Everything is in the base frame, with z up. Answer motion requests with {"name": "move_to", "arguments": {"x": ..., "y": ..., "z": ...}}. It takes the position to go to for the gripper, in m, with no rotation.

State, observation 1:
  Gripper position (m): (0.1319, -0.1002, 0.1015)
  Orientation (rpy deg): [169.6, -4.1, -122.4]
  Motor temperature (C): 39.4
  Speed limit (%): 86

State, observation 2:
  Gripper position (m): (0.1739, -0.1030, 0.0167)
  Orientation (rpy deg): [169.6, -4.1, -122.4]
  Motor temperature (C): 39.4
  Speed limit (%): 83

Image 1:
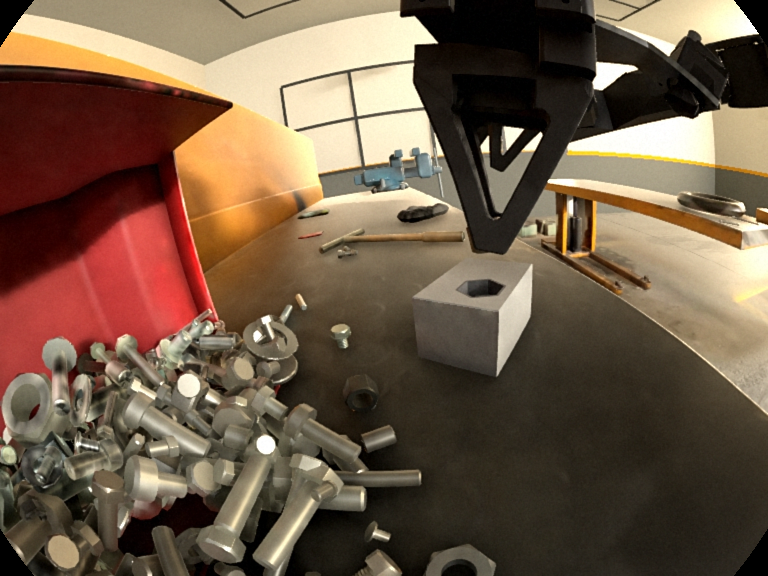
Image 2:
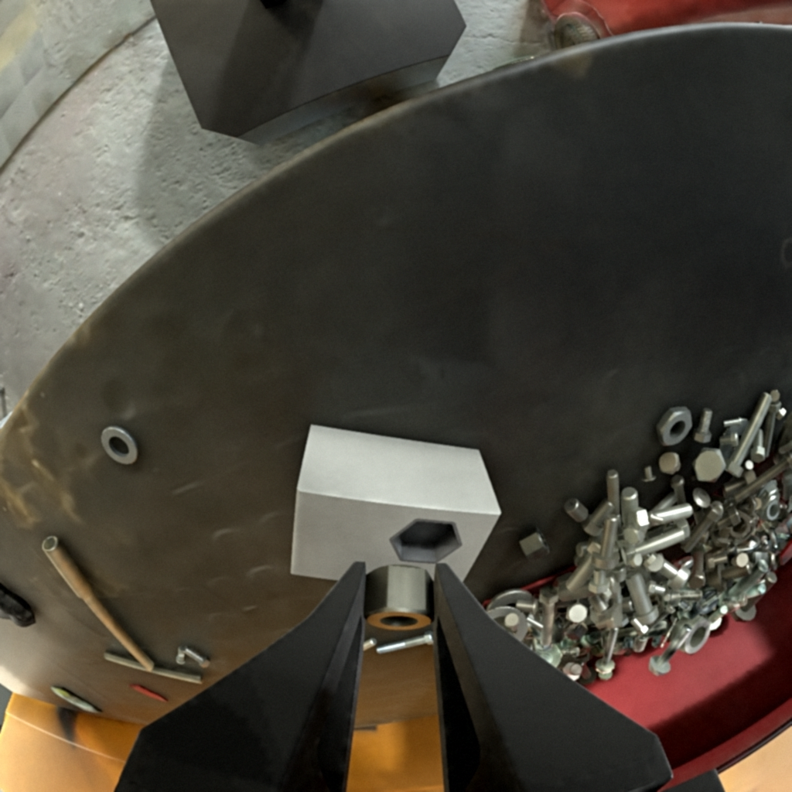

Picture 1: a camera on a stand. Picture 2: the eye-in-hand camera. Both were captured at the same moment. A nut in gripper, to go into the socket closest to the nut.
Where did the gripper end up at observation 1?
(0.1319, -0.1002, 0.1015)

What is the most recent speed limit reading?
83%

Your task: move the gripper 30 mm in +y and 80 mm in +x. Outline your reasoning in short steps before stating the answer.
Now at (0.1739, -0.1030, 0.0167)
Move by (0.0800, 0.0300, 0.0000)
x: 0.1739 + 0.0800 = 0.2539
y: -0.1030 + 0.0300 = -0.0730
z: 0.0167 + 0.0000 = 0.0167
Answer: {"name": "move_to", "arguments": {"x": 0.2539, "y": -0.0730, "z": 0.0167}}
